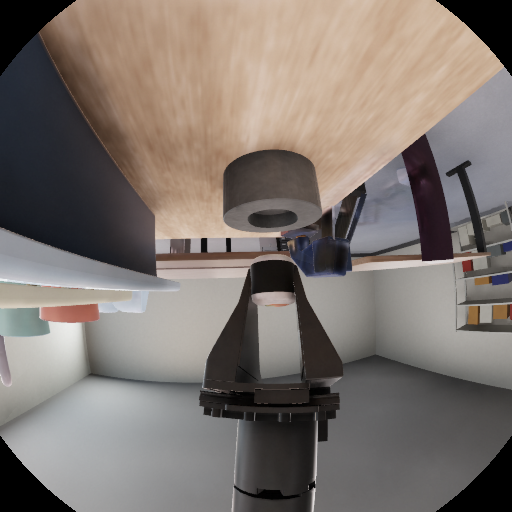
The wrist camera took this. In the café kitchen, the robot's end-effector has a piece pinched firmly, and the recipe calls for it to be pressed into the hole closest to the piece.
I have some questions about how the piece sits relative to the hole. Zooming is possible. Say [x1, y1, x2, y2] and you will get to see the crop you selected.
[170, 180, 320, 330]
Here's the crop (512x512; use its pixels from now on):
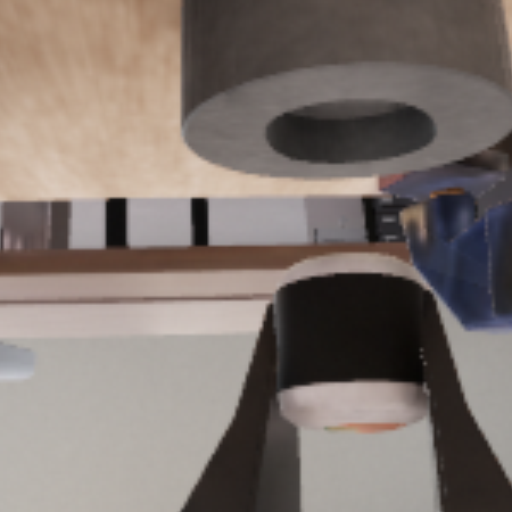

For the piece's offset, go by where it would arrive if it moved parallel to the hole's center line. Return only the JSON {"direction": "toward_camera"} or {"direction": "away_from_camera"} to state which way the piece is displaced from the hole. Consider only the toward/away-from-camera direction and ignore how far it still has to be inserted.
{"direction": "away_from_camera"}

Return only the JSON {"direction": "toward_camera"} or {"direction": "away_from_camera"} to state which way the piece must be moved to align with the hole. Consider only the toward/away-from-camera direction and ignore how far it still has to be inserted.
{"direction": "toward_camera"}

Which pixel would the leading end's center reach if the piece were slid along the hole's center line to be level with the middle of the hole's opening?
[343, 152]

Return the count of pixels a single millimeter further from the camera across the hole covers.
1.5

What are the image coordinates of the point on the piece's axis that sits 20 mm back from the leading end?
[354, 359]

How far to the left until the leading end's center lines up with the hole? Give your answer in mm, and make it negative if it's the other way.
-2.0

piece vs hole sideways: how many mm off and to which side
2.0 mm, left

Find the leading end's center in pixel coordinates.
[351, 269]

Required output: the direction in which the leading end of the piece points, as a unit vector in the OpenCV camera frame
[-0.02, -0.94, 0.33]

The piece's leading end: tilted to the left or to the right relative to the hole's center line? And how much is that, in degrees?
0.9° right

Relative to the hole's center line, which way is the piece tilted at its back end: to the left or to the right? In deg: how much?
0.9° left

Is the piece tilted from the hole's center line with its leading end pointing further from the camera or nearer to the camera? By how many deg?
10.3° further

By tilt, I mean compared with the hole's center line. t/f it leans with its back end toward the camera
true

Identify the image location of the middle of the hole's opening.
[351, 135]
